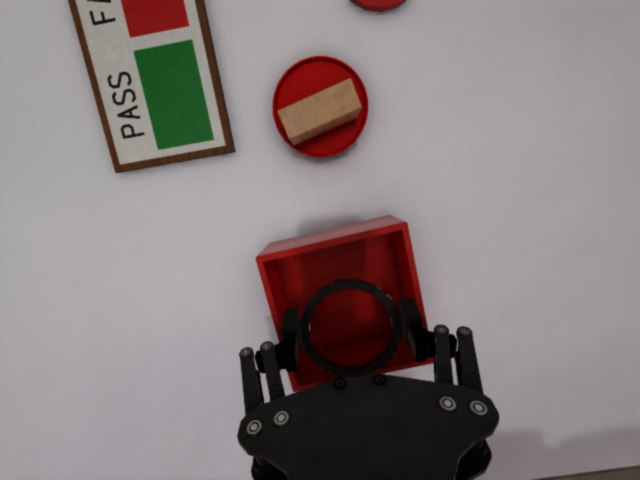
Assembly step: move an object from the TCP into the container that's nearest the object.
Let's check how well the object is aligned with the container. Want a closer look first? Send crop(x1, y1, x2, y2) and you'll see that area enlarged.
crop(200, 180, 470, 450)
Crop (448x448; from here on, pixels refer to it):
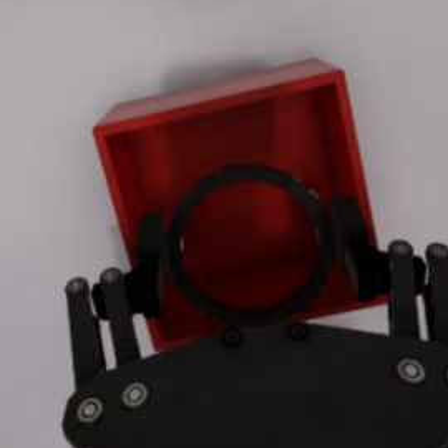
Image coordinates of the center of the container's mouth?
[244, 218]
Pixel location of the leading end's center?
[249, 242]
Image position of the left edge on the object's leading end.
[169, 255]
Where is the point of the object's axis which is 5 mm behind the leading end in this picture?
[250, 248]
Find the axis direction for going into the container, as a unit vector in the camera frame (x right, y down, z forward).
[0.02, -0.17, 0.98]
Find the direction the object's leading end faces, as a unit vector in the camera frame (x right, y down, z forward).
[0.04, -0.10, 0.99]
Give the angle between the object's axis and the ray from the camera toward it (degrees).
21
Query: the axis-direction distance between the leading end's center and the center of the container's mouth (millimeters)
10.7
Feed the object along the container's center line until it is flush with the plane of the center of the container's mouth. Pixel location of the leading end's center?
[247, 230]
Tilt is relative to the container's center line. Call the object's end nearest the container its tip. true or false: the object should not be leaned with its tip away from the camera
true
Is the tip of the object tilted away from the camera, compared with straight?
Yes
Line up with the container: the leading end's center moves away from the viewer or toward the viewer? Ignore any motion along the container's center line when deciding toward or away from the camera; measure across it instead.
Toward
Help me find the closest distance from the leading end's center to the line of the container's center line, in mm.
4.5
